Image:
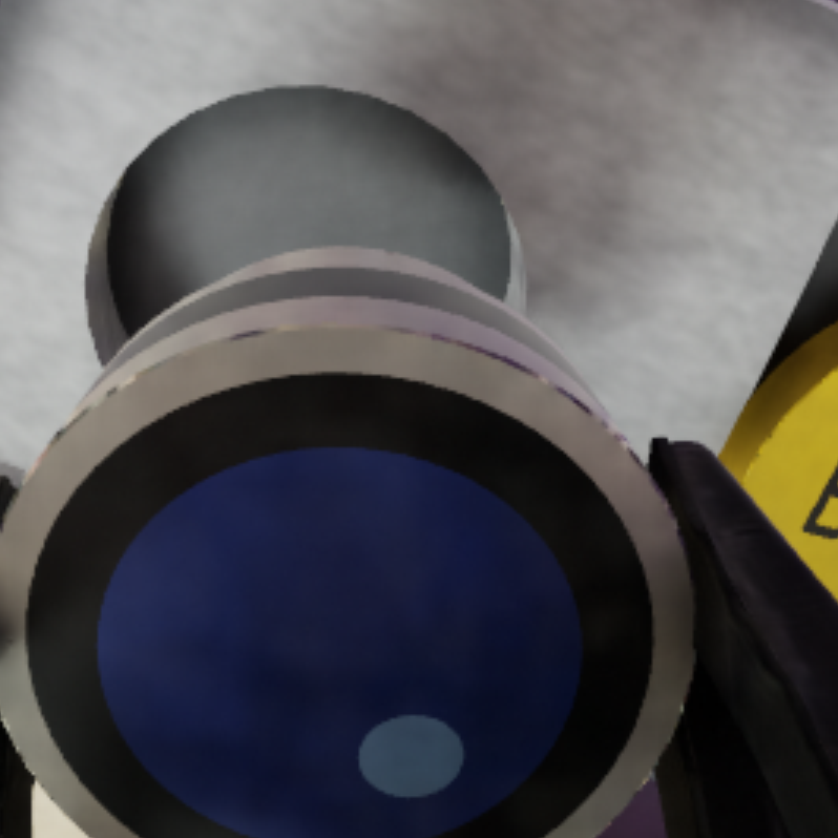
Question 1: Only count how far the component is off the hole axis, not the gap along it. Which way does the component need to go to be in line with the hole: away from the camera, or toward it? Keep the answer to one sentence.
It needs to go toward the camera.
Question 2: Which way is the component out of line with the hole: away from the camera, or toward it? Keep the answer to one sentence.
It is out of line away from the camera.
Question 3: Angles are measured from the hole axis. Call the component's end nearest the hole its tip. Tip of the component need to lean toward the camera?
Yes
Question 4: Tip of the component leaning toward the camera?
No
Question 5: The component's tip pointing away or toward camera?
away
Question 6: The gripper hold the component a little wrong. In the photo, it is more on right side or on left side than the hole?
Right side
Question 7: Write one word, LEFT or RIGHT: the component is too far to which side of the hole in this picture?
RIGHT
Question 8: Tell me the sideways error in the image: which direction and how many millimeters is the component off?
Right, 5 mm
